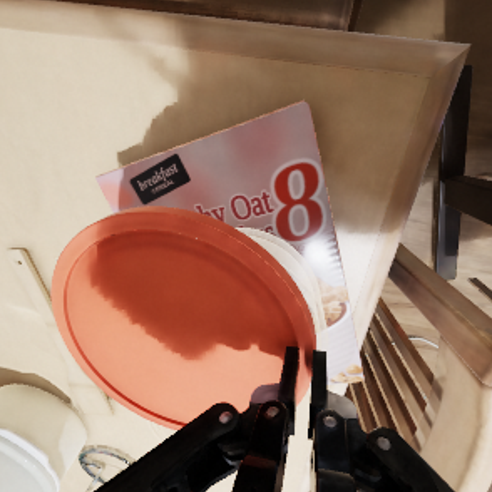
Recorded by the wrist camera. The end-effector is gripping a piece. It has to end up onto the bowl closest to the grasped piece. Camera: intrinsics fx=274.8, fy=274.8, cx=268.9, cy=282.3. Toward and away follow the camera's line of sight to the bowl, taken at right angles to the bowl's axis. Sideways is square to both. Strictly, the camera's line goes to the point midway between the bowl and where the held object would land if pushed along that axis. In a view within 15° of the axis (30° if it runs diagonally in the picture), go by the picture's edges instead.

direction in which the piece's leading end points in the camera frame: [0.17, -0.45, 0.88]
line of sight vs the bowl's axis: 43 deg
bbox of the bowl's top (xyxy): [128, 247, 327, 414]
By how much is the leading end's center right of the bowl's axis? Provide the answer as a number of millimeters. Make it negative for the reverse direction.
-25
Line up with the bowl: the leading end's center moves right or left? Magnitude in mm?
right, 25 mm
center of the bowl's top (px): (224, 343)
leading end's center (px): (184, 338)
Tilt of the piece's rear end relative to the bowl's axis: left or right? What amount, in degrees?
left, 1 deg
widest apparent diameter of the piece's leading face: 271 px
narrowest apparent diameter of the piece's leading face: 198 px
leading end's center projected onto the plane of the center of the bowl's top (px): (201, 313)
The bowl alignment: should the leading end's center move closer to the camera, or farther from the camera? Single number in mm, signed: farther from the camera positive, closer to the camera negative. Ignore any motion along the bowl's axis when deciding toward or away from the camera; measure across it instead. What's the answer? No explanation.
14
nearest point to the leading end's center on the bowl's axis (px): (211, 371)
